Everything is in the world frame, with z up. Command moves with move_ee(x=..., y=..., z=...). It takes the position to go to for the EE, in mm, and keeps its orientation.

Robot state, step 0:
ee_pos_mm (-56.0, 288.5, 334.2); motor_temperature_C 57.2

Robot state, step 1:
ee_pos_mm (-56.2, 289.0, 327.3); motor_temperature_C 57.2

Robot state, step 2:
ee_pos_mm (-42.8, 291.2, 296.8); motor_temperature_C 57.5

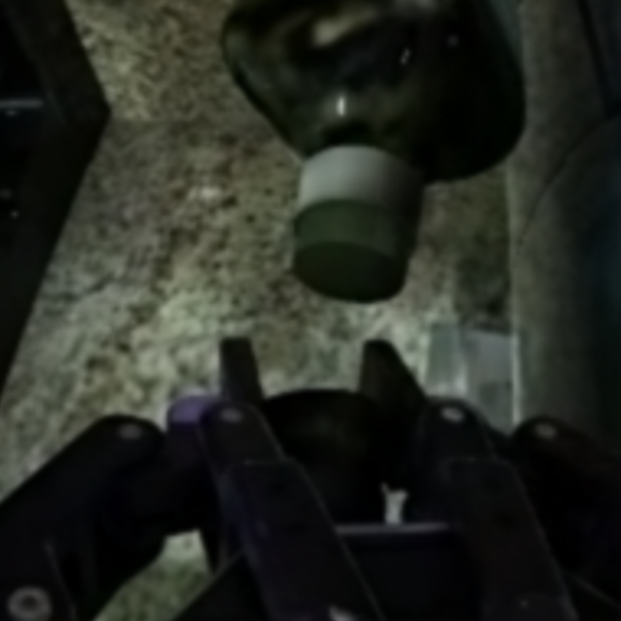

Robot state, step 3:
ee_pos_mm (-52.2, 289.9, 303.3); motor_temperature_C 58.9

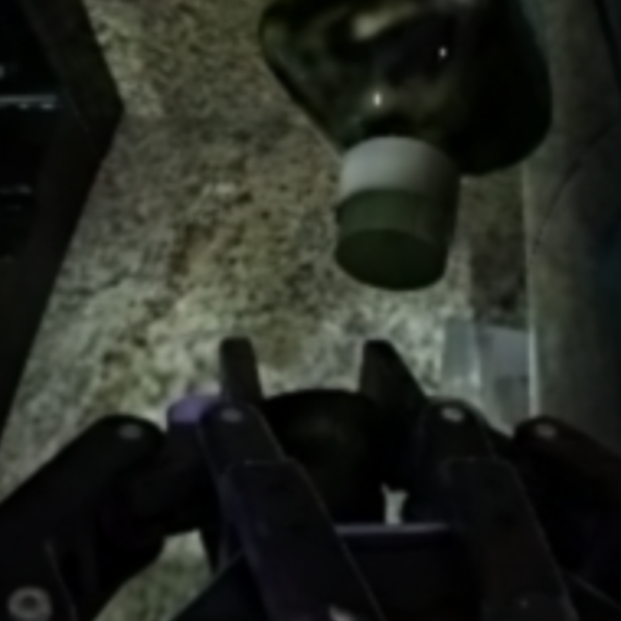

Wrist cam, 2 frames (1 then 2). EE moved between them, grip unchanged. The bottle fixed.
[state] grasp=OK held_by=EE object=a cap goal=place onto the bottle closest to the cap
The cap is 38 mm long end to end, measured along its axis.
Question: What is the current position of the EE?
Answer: (-52.2, 289.9, 303.3)
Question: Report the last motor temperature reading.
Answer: 58.9 C
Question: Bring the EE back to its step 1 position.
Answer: move_ee(x=-56.2, y=289.0, z=327.3)
